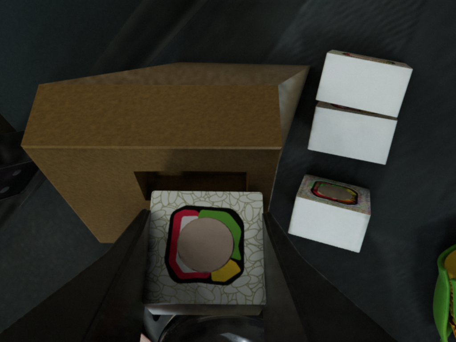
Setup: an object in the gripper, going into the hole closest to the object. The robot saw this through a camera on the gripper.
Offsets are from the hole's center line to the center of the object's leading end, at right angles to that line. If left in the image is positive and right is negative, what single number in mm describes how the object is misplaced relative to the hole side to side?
-5.3 mm
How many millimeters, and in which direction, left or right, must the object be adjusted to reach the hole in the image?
5.3 mm, left
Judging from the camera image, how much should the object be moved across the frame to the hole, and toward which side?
5.3 mm toward the left
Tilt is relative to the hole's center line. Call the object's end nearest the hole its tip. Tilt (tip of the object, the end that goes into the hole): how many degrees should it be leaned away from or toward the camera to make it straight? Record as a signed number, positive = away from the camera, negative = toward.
1.8°
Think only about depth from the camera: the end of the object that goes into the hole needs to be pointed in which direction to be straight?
Away from the camera
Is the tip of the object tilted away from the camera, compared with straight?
No
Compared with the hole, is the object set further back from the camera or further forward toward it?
Further back
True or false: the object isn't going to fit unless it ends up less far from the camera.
True
